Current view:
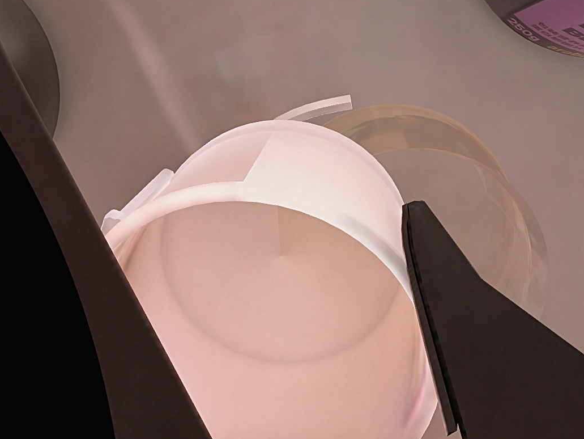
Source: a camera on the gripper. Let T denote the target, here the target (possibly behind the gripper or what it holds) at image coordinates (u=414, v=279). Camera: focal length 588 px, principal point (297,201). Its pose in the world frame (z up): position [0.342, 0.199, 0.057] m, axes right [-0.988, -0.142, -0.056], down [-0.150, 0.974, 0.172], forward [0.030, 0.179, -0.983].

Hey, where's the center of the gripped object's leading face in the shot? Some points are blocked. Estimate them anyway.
(285,240)
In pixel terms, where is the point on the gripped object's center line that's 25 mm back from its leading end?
(271,288)
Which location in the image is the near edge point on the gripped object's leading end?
(262,120)
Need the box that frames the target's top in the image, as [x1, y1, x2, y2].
[282, 147, 549, 402]
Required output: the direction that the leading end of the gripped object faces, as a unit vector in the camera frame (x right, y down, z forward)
[0.10, -0.35, 0.93]
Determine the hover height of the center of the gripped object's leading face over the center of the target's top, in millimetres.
10
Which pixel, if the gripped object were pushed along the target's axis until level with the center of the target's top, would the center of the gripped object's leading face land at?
(287,231)
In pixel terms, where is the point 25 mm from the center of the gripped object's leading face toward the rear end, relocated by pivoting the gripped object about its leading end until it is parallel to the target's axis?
(276,268)
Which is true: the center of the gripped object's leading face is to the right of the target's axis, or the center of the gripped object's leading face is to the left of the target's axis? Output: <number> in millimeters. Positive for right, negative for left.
-32
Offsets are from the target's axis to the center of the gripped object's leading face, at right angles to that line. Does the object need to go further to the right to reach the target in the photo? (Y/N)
Y
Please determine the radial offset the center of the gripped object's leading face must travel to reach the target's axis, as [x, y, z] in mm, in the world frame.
[-36.2, 7.9, 0.0]
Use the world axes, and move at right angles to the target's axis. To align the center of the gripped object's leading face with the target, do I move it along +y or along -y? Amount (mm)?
8 mm +y
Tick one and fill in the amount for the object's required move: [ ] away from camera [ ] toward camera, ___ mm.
Away from camera, 18 mm
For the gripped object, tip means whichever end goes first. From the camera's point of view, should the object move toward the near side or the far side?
Toward the far side.
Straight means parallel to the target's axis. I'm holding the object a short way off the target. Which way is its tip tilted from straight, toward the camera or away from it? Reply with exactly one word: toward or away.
toward
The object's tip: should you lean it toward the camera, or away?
away
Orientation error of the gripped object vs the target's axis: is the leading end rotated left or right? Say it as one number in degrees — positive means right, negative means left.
4
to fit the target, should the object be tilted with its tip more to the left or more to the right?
left
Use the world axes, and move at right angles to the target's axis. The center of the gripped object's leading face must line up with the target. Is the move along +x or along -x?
-x
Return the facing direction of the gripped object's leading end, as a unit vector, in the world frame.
[-0.02, -0.19, -0.98]
